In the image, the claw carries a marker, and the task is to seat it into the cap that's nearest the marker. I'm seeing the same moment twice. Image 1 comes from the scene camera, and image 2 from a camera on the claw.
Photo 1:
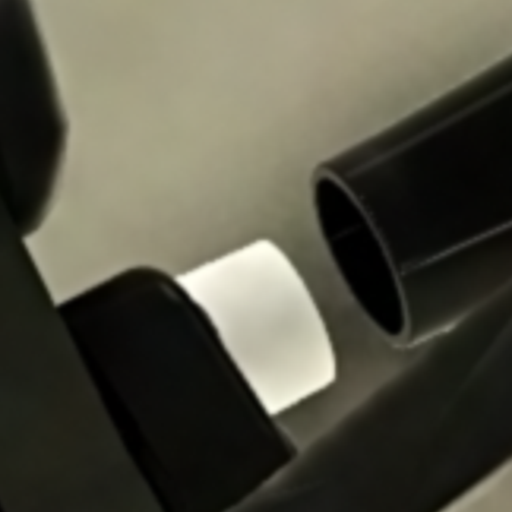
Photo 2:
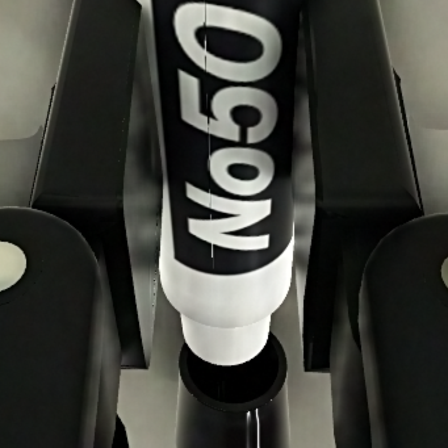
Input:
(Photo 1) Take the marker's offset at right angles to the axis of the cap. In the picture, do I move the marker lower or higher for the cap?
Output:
Move it higher in the picture.

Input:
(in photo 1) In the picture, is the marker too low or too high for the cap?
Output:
It's too low in the picture.

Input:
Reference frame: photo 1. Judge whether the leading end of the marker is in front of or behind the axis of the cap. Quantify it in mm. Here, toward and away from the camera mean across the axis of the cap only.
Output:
1 mm behind

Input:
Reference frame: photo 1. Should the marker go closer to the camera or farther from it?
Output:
Closer

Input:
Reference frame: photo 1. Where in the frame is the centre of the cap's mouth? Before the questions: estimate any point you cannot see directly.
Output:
(359, 256)

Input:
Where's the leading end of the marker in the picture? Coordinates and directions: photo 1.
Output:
(295, 312)

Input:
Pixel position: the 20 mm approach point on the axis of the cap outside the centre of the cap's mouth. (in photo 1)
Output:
(131, 369)

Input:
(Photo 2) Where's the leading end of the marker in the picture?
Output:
(225, 327)

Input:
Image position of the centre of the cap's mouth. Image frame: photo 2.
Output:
(232, 361)

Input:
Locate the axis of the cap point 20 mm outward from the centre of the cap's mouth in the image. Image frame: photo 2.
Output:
(232, 276)

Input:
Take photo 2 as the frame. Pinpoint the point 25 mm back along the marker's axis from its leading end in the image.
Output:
(224, 209)

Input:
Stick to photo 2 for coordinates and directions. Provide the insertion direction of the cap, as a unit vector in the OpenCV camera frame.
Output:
[0.08, 0.73, 0.68]

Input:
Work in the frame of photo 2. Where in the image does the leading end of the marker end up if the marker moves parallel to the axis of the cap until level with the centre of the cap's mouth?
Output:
(225, 351)

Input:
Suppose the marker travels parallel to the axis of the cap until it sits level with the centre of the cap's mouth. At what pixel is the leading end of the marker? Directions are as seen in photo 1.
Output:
(366, 276)
